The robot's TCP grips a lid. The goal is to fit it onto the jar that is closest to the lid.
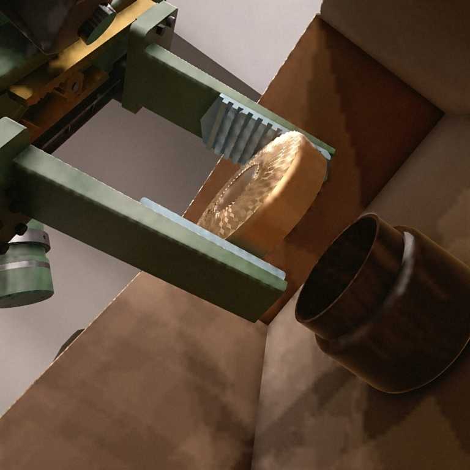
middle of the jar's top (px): (333, 267)
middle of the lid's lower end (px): (265, 214)
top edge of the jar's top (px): (373, 213)
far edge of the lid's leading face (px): (248, 200)
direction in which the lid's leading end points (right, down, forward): [0.73, 0.62, 0.29]
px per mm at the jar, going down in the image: 2.8
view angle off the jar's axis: 73°
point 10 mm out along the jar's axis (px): (311, 251)
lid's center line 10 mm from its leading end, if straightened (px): (241, 197)
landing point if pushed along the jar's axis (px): (338, 265)
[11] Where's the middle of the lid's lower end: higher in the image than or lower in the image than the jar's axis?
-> higher
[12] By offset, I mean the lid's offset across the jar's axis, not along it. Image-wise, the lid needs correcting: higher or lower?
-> Lower
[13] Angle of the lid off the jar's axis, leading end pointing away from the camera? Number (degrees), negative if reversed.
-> 13
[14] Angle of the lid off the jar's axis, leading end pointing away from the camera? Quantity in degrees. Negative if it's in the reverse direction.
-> 13
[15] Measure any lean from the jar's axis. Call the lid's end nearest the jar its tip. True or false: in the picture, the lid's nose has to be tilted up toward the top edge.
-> True
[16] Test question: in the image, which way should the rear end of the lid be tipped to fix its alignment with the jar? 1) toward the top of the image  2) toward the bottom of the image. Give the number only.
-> 2
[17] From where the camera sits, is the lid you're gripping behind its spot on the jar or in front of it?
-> In front
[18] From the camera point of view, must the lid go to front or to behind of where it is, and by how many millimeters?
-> To behind, 3.0 mm
